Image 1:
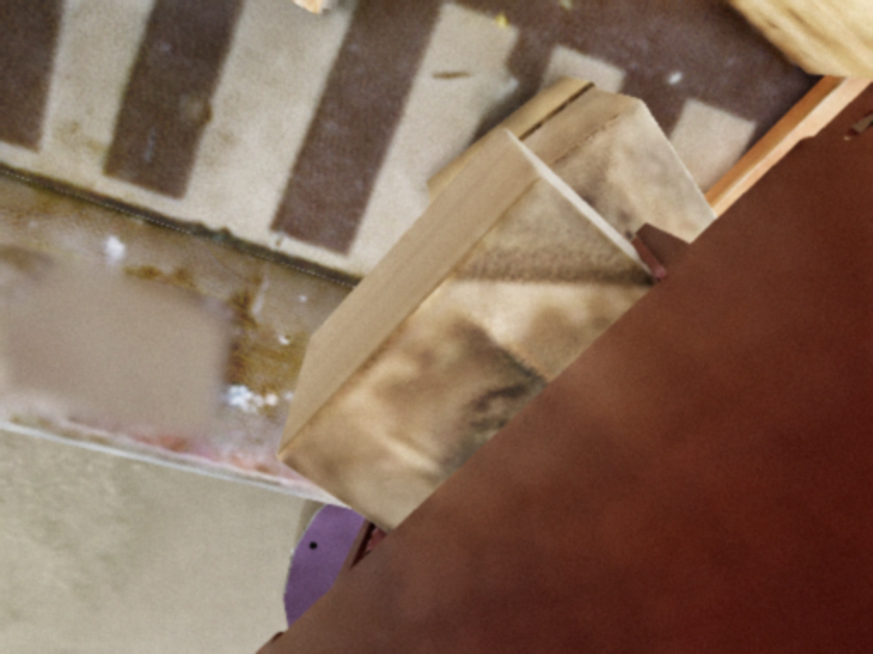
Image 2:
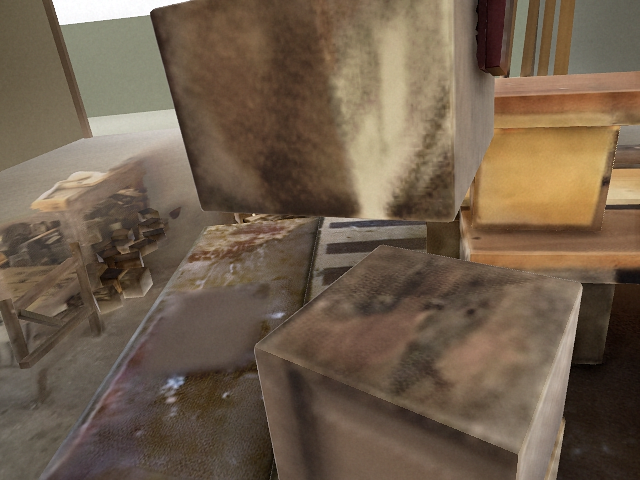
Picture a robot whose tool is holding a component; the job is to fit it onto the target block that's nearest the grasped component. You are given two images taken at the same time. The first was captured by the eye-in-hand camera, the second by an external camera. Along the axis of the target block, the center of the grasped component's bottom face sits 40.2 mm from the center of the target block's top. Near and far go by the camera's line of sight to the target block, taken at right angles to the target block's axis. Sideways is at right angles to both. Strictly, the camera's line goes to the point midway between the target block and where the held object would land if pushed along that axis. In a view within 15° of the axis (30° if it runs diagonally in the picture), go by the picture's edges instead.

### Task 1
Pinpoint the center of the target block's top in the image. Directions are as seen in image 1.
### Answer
(607, 272)

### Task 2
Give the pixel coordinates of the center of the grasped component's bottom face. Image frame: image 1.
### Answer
(511, 331)

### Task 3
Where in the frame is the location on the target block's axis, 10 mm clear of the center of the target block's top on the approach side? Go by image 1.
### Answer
(615, 280)

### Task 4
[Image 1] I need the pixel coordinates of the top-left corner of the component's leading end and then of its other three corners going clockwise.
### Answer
(500, 123), (713, 322), (521, 495), (307, 339)

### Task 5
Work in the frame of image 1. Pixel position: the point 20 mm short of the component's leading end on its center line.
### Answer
(521, 361)

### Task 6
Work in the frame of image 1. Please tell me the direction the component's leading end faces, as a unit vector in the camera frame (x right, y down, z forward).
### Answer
[-0.04, -0.41, 0.91]

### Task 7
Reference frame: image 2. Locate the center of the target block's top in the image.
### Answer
(425, 311)

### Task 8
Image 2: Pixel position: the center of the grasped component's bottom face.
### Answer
(361, 172)

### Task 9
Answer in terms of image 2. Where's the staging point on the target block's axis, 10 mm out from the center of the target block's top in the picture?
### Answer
(425, 285)

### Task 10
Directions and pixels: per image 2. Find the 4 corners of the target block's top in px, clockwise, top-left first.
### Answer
(250, 345), (380, 242), (584, 280), (520, 455)

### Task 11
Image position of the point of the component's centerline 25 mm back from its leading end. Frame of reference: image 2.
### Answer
(354, 104)

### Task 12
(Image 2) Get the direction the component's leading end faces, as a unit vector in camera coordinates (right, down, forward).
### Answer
[0.14, 0.90, 0.41]

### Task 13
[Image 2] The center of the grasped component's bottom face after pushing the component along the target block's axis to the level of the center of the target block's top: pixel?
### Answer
(367, 266)

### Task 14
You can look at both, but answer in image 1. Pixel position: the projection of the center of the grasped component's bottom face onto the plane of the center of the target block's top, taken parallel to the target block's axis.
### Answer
(496, 288)

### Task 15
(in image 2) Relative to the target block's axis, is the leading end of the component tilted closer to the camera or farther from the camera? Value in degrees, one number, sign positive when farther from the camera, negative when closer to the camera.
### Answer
1

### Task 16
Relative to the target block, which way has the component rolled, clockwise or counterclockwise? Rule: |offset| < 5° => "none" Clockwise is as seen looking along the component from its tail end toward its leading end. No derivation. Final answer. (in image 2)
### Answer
counterclockwise

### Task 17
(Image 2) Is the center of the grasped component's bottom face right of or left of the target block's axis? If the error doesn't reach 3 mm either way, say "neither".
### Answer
left

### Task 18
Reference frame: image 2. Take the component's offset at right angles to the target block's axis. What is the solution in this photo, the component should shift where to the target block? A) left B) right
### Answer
B

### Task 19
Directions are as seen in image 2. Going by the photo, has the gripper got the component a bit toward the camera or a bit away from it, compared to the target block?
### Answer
A bit away from the camera, 33.8 mm.

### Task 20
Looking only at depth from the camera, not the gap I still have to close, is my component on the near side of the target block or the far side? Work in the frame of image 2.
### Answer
It's on the far side.

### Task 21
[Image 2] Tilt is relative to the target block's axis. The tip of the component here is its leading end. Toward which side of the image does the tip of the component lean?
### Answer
Right

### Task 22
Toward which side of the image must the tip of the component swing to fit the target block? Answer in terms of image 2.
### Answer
Left
